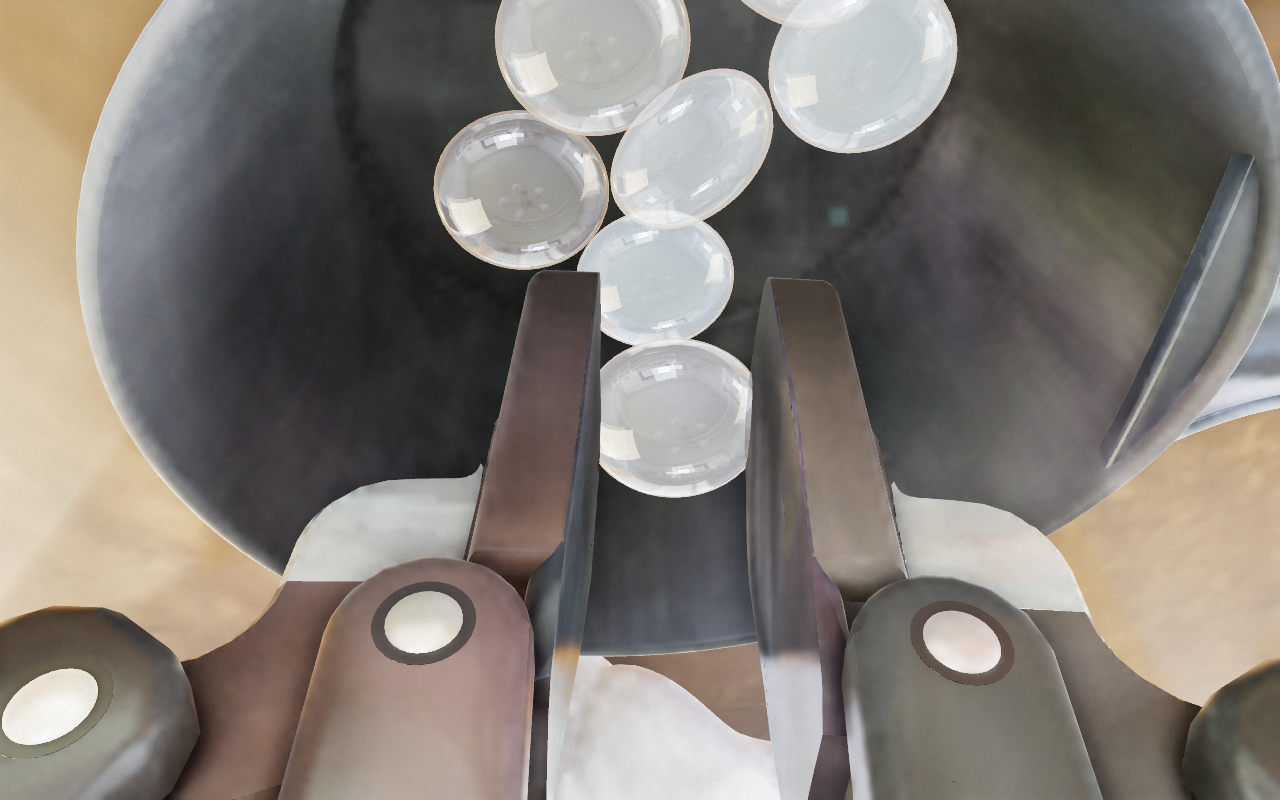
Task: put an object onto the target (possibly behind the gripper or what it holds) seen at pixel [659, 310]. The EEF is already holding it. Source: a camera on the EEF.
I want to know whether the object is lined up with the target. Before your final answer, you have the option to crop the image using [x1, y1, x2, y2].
[490, 160, 820, 490]
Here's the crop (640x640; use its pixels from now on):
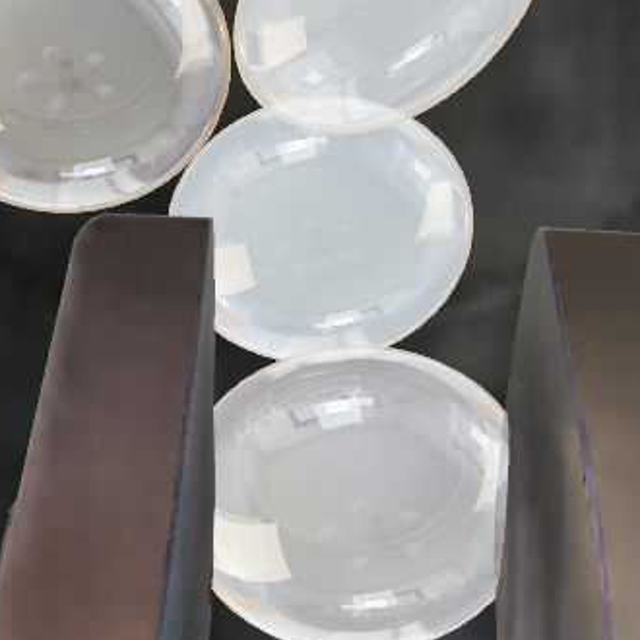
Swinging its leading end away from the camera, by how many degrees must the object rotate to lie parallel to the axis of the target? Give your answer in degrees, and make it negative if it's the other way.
-9.1
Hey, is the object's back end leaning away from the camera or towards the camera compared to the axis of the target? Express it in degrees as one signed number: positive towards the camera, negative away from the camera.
+9.1
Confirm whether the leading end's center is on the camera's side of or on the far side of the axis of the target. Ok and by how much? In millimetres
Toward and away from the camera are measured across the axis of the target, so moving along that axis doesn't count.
0.1 mm to the far side
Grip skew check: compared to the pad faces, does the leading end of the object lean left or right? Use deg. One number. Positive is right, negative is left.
-0.1
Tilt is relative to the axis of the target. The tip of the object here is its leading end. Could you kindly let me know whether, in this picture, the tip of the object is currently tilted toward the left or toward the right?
The tip is tilted toward the right.
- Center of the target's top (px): x=329, y=291
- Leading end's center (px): x=356, y=465
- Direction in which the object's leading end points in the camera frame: [0.02, -0.61, 0.79]
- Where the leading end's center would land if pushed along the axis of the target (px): x=330, y=293
